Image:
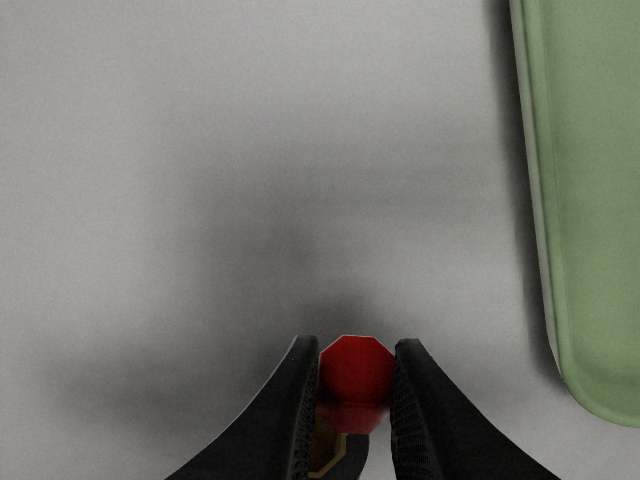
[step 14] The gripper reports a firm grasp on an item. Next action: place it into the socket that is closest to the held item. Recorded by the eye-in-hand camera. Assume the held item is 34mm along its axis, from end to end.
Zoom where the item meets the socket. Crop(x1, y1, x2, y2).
crop(240, 220, 500, 480)
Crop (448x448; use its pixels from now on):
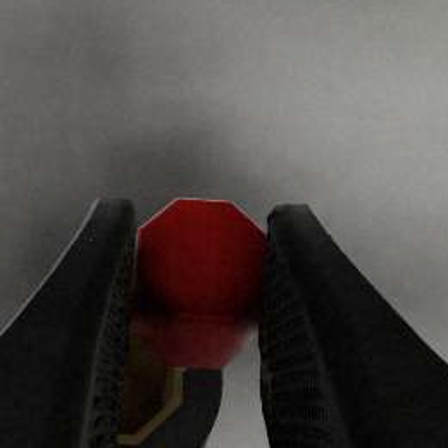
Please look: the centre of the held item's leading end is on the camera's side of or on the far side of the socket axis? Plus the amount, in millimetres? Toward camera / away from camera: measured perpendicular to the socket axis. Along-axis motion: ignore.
Camera's side, 3.2 mm
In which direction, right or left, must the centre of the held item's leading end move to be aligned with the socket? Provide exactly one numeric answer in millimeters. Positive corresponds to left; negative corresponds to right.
+10.7
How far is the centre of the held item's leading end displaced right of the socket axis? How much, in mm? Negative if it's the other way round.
+10.7
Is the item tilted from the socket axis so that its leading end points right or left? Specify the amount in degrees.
Right, 1.0°
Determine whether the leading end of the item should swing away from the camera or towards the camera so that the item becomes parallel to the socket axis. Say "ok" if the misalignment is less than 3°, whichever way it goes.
ok
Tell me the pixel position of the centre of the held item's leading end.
[180, 365]
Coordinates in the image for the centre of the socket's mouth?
[111, 368]
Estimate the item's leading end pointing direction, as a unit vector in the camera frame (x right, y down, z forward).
[-0.05, 0.67, 0.74]
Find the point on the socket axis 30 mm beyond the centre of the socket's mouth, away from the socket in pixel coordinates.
[121, 283]
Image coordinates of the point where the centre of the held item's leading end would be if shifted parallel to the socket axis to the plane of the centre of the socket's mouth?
[171, 401]
